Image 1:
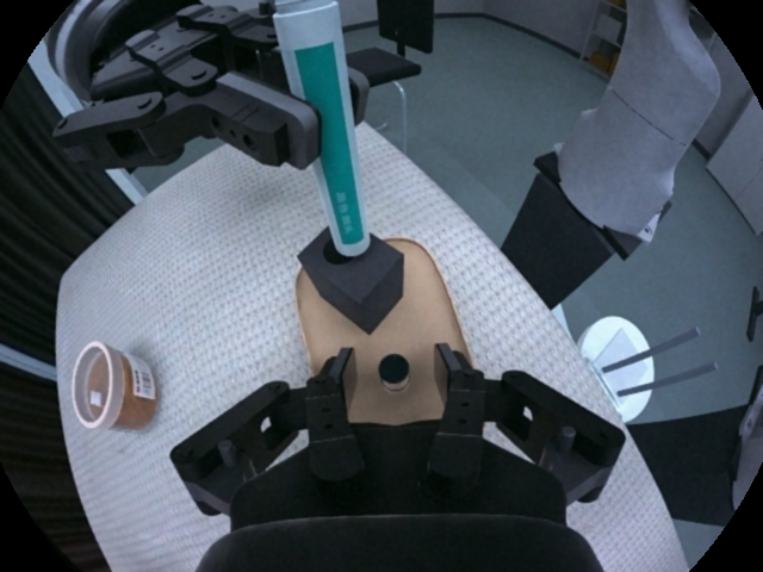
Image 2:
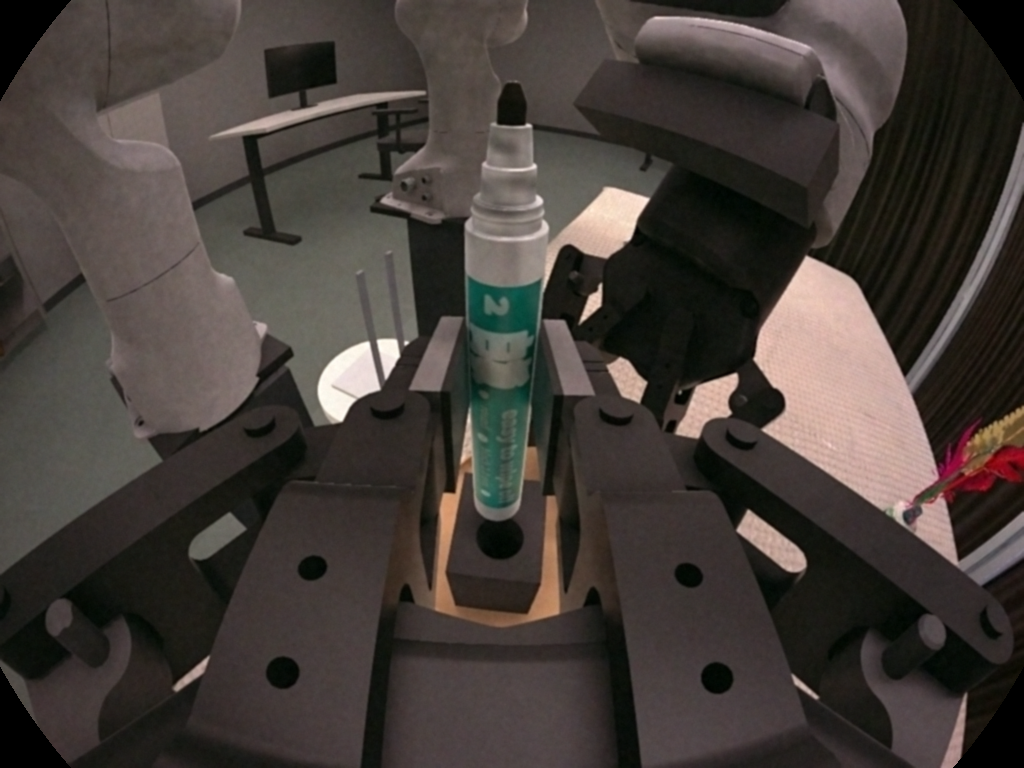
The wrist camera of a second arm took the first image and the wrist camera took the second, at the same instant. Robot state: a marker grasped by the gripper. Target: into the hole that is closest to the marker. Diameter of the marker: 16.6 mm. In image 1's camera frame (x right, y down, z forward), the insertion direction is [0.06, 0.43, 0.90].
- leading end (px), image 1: [352, 241]
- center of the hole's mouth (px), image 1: [339, 249]
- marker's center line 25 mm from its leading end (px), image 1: [344, 207]
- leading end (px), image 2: [497, 501]
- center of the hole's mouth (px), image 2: [500, 537]
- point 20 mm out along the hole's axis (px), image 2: [501, 514]
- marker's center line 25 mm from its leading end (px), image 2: [498, 462]
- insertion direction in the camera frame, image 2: [-0.06, 0.70, 0.71]
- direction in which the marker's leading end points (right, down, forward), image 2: [-0.04, 0.71, 0.70]
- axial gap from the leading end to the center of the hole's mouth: 12 mm
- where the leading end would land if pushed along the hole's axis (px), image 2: [496, 515]
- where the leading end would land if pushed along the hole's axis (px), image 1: [355, 255]
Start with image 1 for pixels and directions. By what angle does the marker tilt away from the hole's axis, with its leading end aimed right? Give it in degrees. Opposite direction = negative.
-1.0
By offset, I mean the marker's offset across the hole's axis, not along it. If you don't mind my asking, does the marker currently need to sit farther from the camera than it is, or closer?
farther
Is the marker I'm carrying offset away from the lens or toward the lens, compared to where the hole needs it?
It's offset toward the lens.
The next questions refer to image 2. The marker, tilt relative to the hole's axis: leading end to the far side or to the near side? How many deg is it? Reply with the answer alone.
0.6° to the near side
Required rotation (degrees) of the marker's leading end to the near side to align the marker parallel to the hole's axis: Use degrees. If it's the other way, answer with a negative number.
-0.6
